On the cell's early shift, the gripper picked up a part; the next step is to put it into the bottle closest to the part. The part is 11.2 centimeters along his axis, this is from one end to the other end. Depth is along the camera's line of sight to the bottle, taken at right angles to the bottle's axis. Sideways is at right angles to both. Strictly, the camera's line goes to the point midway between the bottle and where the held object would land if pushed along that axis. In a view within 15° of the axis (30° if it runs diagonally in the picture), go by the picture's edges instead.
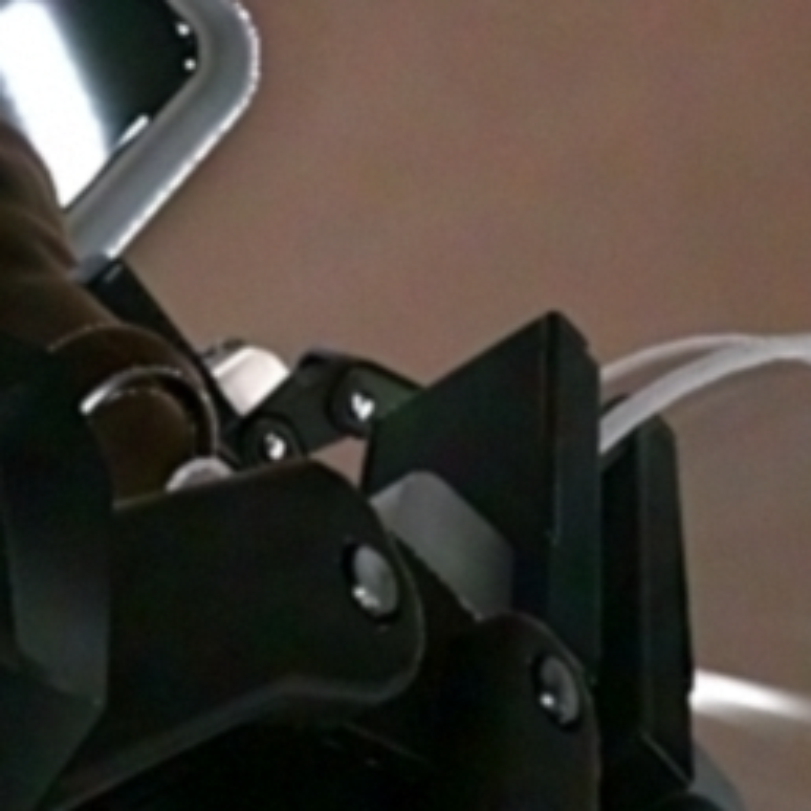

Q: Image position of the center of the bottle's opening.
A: (138, 451)
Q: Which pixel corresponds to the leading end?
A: (197, 498)
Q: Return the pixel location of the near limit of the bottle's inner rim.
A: (96, 415)
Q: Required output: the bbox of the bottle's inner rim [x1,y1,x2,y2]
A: [78, 390, 195, 513]
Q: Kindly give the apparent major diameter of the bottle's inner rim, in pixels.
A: 131
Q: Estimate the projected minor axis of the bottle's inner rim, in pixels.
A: 108
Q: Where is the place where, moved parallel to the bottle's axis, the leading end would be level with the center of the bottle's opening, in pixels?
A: (141, 448)
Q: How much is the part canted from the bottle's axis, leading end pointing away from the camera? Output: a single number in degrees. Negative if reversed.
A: -2
